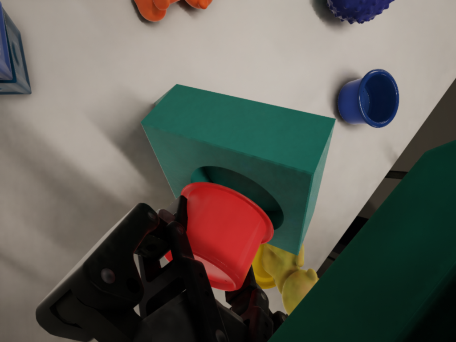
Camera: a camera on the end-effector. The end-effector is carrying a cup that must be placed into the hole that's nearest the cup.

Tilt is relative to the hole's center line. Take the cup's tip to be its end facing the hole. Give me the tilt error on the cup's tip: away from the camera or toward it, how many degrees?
Away from the camera, 3°
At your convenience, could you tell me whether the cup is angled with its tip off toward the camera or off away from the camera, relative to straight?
Away
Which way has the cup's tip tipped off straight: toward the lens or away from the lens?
Away from the lens, by 3°.
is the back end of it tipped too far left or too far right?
right
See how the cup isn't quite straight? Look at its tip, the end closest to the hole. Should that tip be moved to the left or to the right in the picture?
Right
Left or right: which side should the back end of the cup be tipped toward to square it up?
Left
